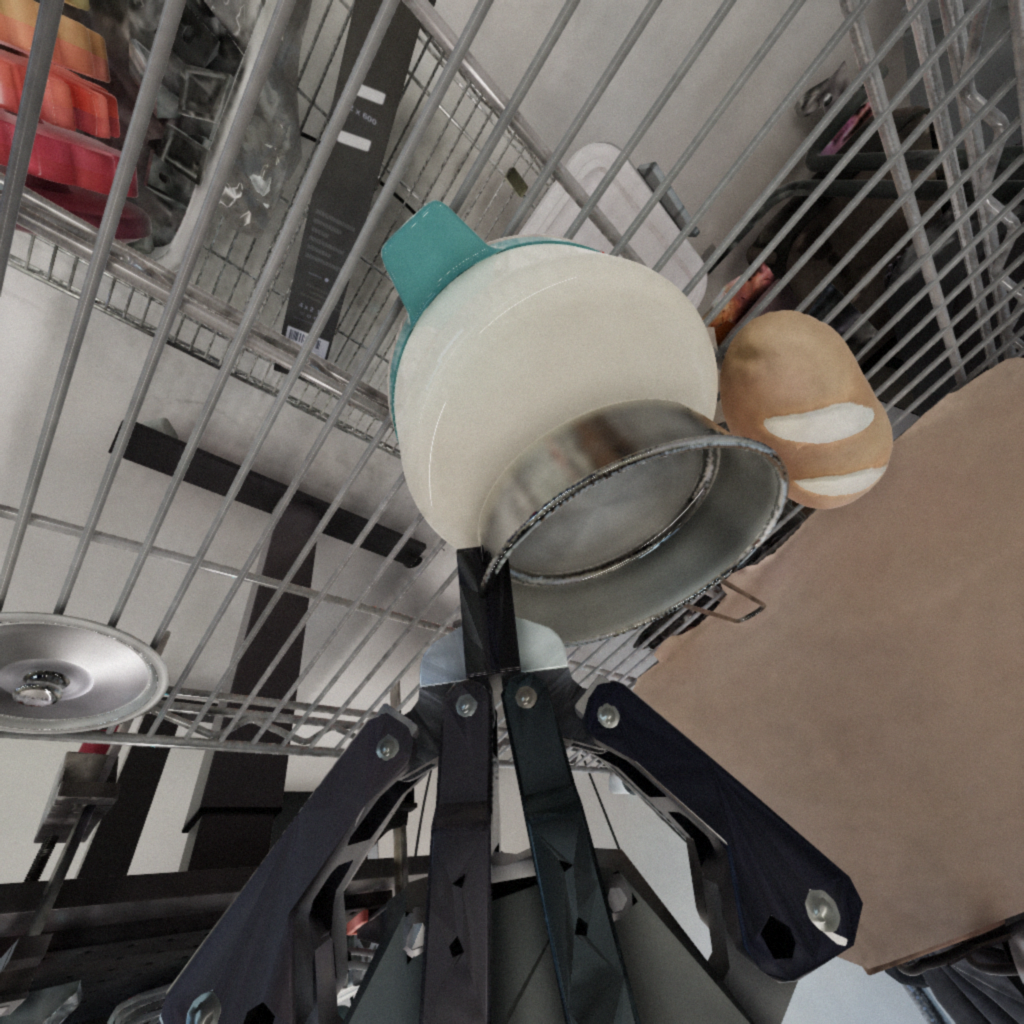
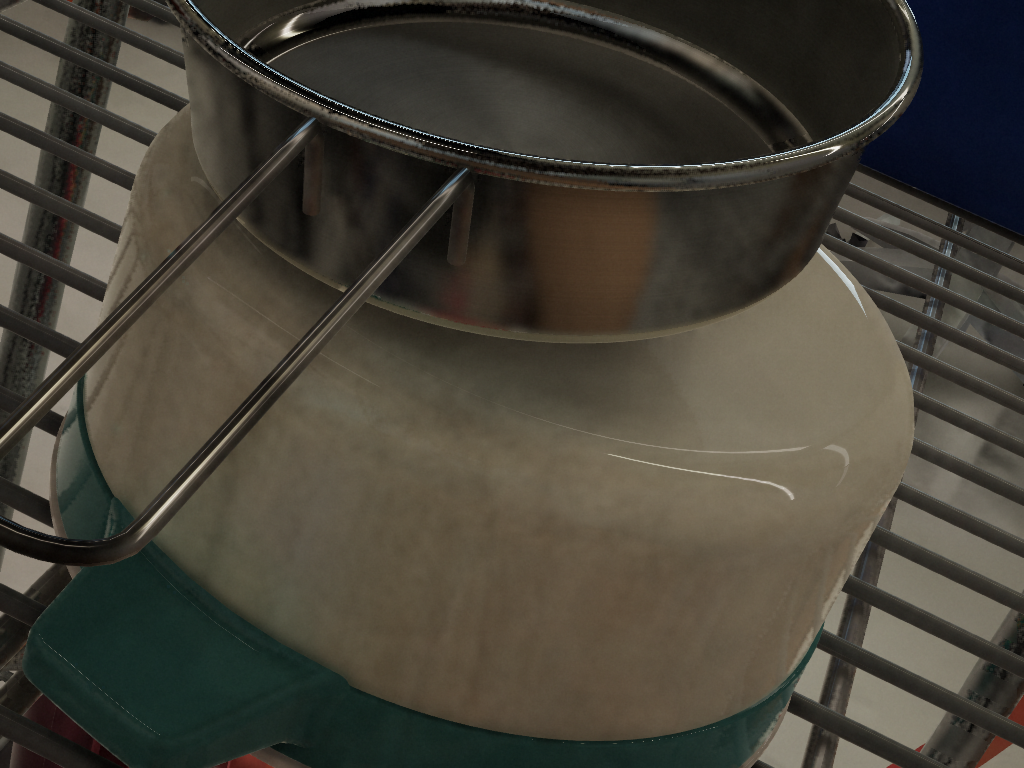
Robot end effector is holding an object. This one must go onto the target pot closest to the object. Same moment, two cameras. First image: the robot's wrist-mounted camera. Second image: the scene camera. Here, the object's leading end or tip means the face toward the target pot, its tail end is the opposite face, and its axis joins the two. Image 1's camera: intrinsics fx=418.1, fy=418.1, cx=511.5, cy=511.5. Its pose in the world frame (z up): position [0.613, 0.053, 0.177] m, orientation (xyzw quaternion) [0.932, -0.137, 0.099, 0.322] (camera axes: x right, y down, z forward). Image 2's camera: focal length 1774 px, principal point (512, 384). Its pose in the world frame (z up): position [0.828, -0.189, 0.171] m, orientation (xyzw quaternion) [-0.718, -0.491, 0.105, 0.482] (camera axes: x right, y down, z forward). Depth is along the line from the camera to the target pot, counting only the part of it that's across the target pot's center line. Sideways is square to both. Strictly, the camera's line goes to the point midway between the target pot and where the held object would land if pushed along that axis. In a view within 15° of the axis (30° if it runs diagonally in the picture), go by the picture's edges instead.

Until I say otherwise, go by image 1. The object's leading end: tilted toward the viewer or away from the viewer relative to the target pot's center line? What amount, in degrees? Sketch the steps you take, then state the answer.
If it were straight, the object would be seen about 44° from end-on
It's seen about 55° from end-on
Its tail end leans 55 - 44 = 11° away from the viewer, so its leading end points toward the viewer
=> Toward, 11°
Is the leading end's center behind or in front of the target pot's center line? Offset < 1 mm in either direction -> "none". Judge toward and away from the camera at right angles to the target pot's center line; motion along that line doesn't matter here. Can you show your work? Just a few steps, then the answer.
Image 1: leading end at (596, 503), target pot at (577, 454)
Image 2: leading end at (512, 161), target pot at (558, 235)
Let g be the gap along the axis, d the offset away from image 1's camera, and s the offset to the right in image 1
s ≈ -5.4 mm
In image 1 it looks 17.8 mm out along the axis: 0.61 g + 0.79 d + 0.02 s = 17.8
In image 2 it looks 7.2 mm out along the axis: 0.9 g - 0.41 d - 0.16 s = 7.2
Solving: g = 12.8 mm, d = 12.7 mm
=> Behind
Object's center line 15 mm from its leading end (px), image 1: (615, 535)
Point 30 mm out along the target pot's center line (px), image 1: (616, 500)
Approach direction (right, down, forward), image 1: [-0.27, -0.57, 0.77]
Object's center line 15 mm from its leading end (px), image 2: (529, 65)
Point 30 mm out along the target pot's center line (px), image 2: (630, 54)
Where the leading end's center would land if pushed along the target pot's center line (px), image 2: (483, 238)
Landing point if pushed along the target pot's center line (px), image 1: (582, 484)
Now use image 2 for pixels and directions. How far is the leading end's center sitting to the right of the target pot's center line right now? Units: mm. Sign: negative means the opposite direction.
-9.9
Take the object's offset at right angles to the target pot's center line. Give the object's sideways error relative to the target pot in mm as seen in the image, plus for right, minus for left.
-9.9 mm
